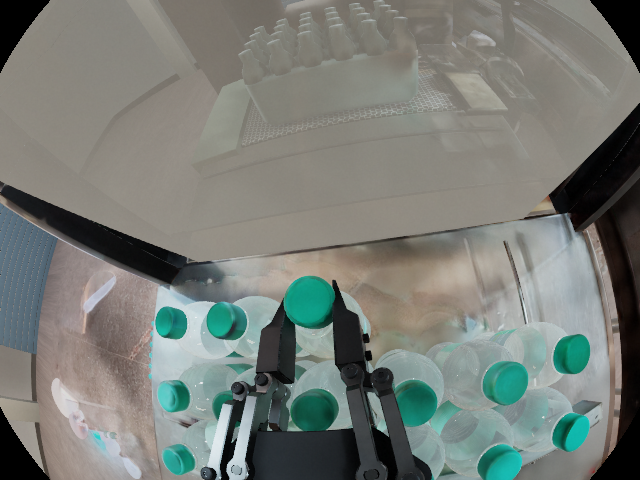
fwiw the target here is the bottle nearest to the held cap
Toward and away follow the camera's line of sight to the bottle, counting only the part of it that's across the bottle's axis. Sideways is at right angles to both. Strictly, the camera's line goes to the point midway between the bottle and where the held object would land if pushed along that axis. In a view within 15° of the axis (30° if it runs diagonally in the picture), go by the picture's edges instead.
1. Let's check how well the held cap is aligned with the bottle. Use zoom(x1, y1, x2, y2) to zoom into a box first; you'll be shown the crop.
zoom(270, 250, 370, 350)
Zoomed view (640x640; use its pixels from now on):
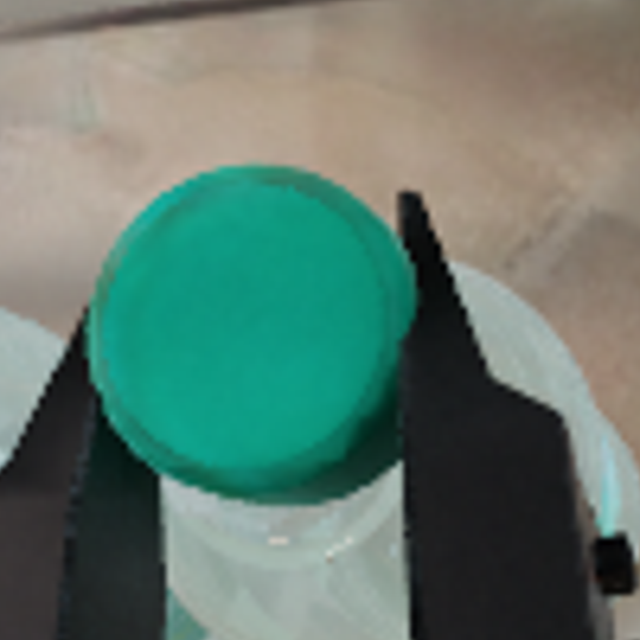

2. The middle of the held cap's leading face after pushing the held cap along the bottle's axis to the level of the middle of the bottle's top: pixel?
(329, 375)

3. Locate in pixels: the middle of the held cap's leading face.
(292, 352)

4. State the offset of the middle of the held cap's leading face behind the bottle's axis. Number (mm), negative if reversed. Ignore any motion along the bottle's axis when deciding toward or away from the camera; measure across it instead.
-6.5

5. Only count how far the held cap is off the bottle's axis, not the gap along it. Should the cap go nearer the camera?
No

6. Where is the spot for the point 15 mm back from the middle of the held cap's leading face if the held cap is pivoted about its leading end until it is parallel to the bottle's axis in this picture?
(248, 325)

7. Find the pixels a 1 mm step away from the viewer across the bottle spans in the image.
8.8

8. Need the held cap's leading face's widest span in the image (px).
312 px

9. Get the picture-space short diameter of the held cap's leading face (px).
297 px

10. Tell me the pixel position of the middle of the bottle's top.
(242, 417)

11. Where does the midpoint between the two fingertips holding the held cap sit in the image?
(274, 229)

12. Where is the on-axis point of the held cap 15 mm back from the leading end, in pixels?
(248, 328)
